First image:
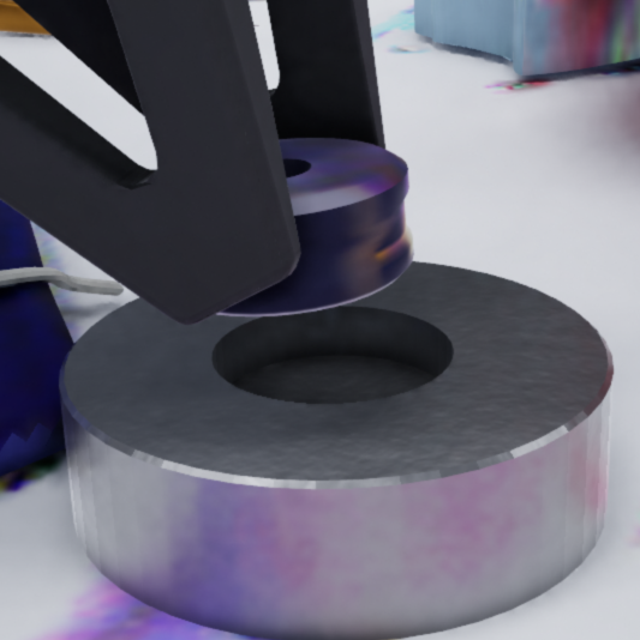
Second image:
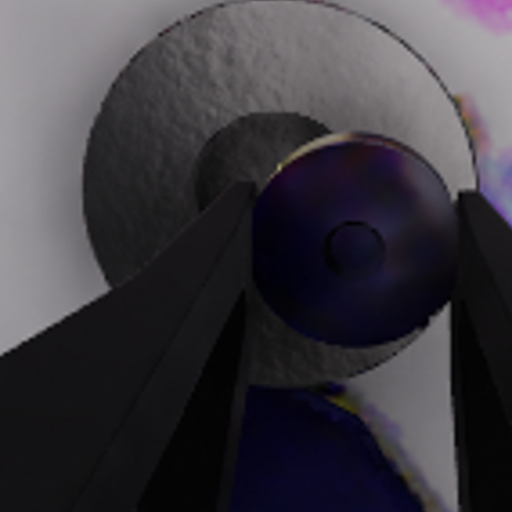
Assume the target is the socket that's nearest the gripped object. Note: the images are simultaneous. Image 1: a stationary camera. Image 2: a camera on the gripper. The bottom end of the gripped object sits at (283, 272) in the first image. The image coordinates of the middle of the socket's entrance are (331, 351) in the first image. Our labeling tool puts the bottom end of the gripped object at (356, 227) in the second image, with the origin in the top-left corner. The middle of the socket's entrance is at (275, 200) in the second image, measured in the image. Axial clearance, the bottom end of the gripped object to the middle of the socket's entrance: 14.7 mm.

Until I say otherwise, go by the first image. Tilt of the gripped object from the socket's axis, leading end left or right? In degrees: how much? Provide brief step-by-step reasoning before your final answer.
Leading end at (283, 272)
10 mm back along its center line: (274, 182)
If it were straight, that would be at (279, 182)
The difference has a component of 5.3 px left
At about 9.61 px/mm, that's 5.3 / 9.61 = 0.6 mm
Its tail end leans asin(0.6 / 10) = 3° that way, so its leading end points right
Final answer: 3° right
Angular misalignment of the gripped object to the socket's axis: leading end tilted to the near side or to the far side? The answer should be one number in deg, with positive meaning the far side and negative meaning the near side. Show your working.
If it were straight, the gripped object would be seen about 69° from end-on
It's seen about 71° from end-on
Its tail end leans 71 - 69 = 2° to the far side, so its leading end points to the near side
Final answer: -2
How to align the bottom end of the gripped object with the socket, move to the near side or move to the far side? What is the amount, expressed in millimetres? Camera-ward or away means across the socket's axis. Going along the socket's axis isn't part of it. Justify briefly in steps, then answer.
Leading end at (283, 272), socket at (331, 351)
Gap along the axis ≈ 14.7 mm
Pushed straight in, it lands at (289, 396)
Its miss has a component of 43.6 px to the near side
Scale that way ≈ 3.65 px/mm
Offset = 43.6 / 3.65 = 11.9 mm
Final answer: 11.9 mm to the far side
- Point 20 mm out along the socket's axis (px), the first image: (326, 188)
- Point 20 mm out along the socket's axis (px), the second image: (259, 226)
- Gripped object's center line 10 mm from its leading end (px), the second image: (354, 248)
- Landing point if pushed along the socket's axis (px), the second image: (357, 208)
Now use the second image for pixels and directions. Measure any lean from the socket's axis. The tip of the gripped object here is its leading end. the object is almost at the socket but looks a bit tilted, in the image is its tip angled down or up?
its tip is angled up.
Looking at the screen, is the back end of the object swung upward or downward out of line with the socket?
downward
